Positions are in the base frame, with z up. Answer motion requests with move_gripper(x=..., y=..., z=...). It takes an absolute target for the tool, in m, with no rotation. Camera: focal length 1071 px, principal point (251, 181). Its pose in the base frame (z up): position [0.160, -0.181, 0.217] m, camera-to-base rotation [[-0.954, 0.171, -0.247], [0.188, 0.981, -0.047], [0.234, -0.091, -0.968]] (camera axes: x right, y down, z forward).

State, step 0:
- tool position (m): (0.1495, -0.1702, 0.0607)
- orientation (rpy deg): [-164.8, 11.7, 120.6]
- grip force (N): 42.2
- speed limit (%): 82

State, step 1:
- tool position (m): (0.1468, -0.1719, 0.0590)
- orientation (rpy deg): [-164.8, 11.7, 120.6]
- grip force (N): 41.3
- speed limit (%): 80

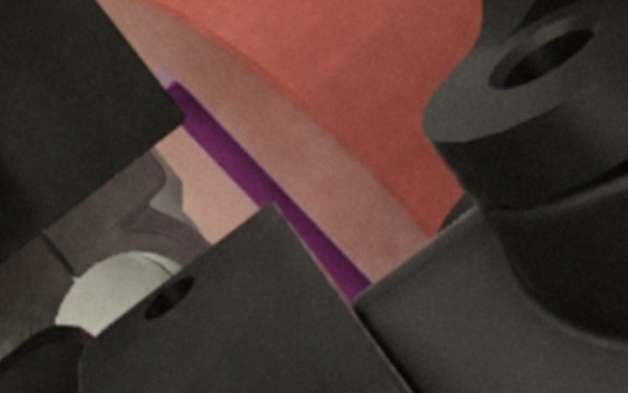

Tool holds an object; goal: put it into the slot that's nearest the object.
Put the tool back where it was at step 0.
move_gripper(x=0.1495, y=-0.1702, z=0.0607)
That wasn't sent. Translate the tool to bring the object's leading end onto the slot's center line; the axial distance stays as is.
move_gripper(x=0.1441, y=-0.1678, z=0.0642)
